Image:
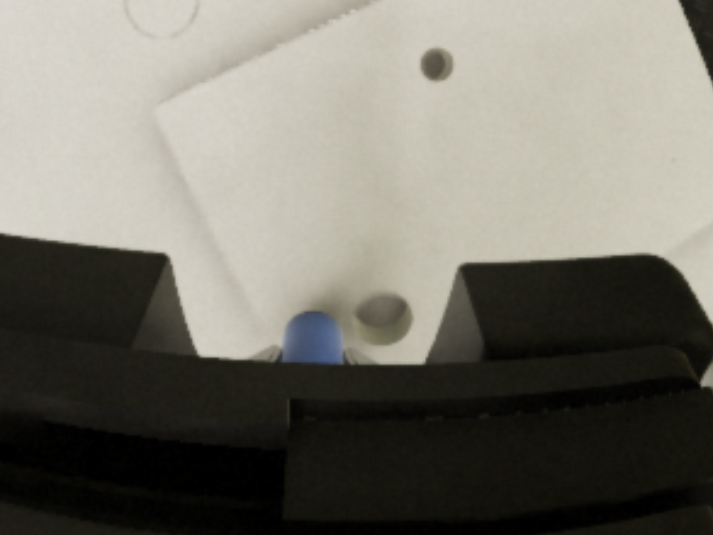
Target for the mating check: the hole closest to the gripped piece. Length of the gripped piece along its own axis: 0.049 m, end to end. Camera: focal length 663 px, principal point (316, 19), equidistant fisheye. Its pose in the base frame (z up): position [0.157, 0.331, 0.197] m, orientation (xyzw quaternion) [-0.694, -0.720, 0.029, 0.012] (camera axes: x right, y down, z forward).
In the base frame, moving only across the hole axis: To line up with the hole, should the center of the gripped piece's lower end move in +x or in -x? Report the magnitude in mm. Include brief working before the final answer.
Move right ≈ 19.4 mm, along [-0.10, 0.99, 0.00]
Move away from the camera ≈ -1.1 mm, along [0.99, 0.10, 0.00]
x: 19.4 × -0.1 + -1.1 × 0.99 = -3.0 mm
So: 3.0 mm -x
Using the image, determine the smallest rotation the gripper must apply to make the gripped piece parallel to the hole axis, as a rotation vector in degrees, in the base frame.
[0, 1, 0]
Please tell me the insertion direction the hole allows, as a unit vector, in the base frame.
[0.00, 0.00, -1.00]
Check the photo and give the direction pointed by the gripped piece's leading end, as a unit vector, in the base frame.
[0.01, -0.01, -1.00]
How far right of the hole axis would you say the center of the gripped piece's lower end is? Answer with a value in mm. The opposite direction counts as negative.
-19.4
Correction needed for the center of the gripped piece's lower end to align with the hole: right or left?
right
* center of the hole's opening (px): (382, 319)
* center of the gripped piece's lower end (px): (313, 336)
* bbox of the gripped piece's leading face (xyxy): [283, 310, 342, 362]
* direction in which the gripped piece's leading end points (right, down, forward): [0.01, 0.07, 1.00]
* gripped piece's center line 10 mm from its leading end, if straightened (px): (312, 351)
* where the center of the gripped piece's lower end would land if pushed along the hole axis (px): (313, 327)
